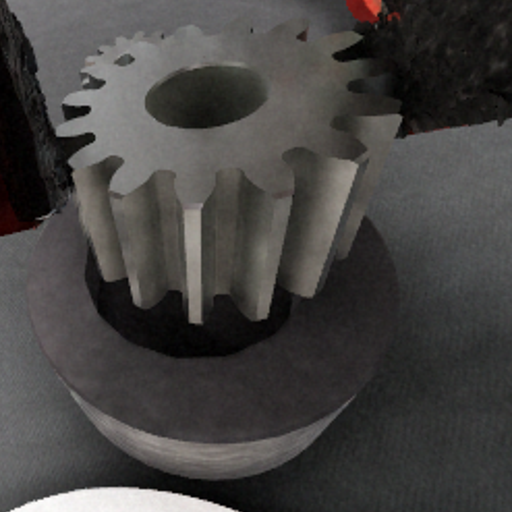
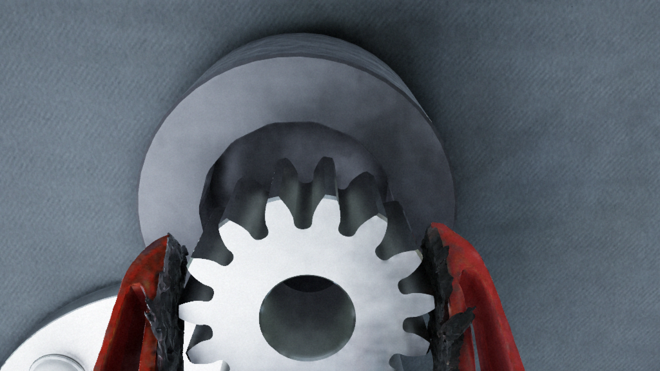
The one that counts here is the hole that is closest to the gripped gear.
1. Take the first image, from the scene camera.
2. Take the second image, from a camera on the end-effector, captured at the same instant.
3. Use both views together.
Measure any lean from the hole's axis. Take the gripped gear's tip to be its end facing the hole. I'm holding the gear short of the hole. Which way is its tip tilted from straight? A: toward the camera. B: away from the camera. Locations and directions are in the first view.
A
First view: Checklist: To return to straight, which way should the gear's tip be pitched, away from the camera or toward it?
The tip should be pitched 3° away from the camera.
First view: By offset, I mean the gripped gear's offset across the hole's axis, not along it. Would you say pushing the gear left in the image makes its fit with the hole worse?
No
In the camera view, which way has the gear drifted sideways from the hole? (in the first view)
To the right
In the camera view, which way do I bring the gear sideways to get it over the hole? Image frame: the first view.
To the left
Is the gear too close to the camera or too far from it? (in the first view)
Too close
